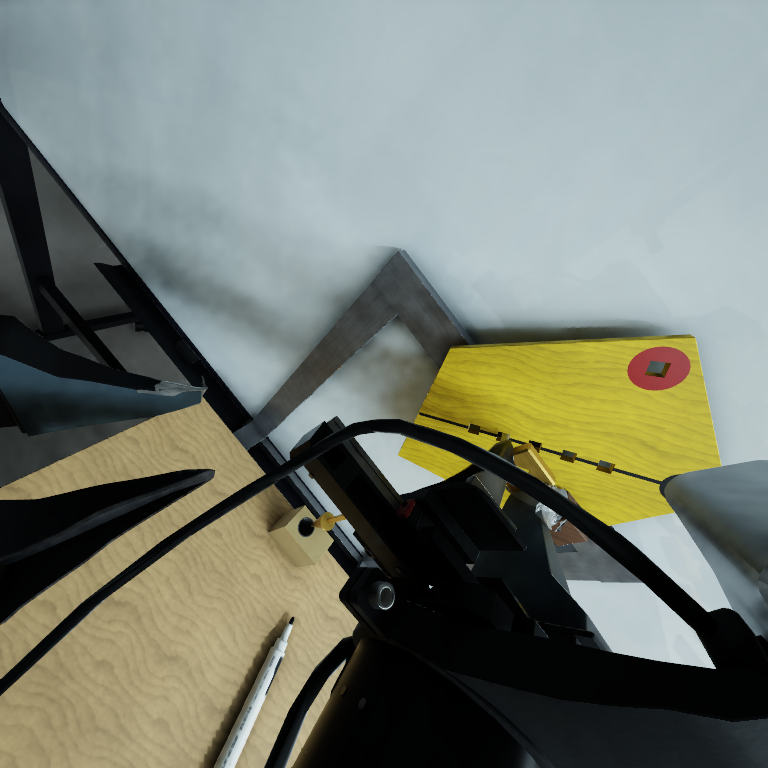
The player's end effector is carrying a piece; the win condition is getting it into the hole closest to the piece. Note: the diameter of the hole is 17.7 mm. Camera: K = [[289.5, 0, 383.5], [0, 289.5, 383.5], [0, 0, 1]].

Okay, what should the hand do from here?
Shift the piece 0.0023 m toward the viewer. Then slide it straight in.
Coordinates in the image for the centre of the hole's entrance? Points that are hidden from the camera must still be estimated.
(306, 527)
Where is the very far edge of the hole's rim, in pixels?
(313, 524)
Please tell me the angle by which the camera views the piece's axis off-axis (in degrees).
28°
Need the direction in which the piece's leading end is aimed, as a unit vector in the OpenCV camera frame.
[-0.63, 0.44, 0.64]
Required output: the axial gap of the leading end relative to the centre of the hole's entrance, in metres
0.0077 m
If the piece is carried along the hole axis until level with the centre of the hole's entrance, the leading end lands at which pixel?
(308, 526)
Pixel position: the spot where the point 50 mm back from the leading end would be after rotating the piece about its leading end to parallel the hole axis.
(335, 518)
